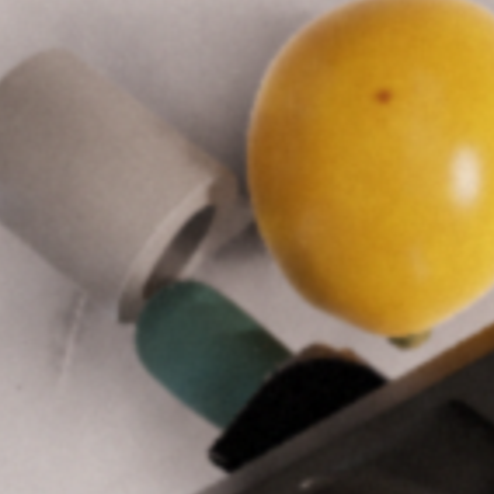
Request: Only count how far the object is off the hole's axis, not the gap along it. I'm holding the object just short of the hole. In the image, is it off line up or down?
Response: down

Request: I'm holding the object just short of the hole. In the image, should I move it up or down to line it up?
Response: up
